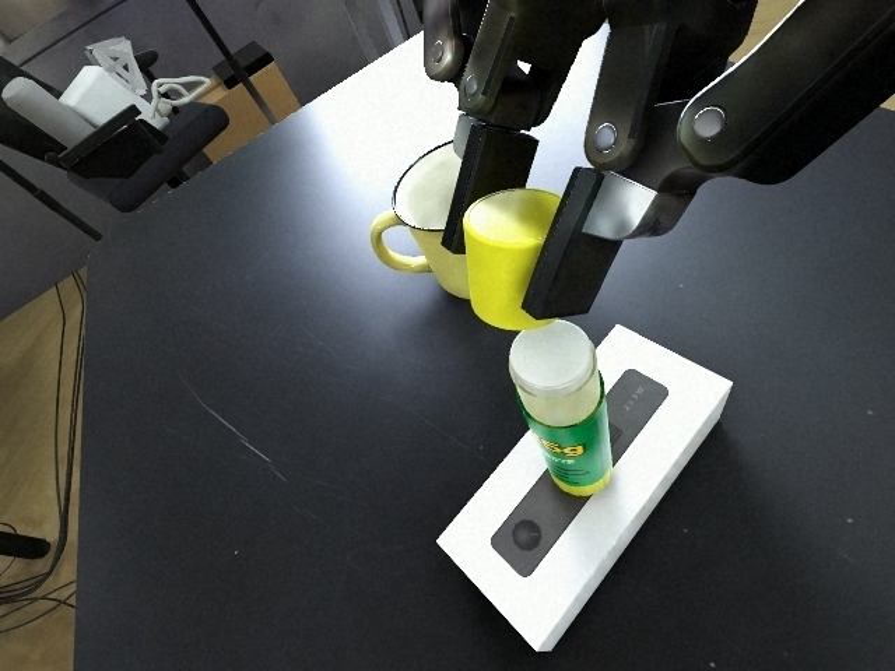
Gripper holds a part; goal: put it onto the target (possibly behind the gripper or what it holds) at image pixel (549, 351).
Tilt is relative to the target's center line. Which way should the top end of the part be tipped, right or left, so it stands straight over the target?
It should be tipped left.
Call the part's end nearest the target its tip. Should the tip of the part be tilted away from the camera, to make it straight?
Yes
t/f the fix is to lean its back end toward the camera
true
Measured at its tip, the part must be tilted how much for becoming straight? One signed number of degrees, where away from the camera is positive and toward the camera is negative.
+10°
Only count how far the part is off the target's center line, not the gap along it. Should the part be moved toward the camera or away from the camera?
toward the camera
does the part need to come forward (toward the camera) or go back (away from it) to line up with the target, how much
forward, 16.6 mm
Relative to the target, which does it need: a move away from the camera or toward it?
toward
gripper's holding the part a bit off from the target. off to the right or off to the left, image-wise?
to the left
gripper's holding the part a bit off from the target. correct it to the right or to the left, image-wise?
to the right
